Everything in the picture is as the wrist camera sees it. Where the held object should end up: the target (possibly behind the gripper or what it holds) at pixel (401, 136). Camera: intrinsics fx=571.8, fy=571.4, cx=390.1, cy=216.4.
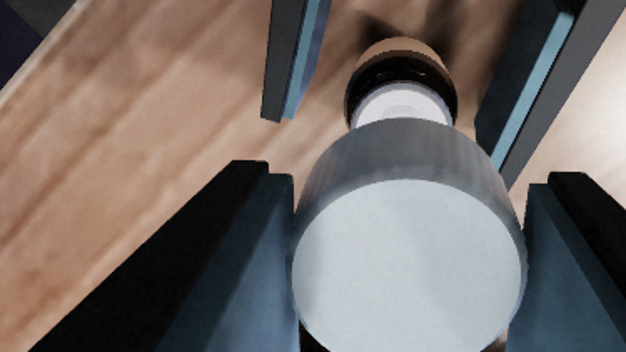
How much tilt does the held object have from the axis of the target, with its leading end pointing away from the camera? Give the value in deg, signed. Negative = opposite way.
-3.7
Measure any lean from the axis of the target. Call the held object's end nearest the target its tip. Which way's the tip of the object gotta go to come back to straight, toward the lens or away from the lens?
Away
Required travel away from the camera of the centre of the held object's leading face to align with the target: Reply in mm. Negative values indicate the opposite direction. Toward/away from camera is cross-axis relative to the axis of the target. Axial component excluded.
-2.1
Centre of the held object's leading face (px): (403, 216)
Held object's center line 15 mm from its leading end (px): (405, 279)
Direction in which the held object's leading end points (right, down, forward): [0.01, -0.46, 0.89]
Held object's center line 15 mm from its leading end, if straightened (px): (405, 271)
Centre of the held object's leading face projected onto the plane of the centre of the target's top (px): (401, 148)
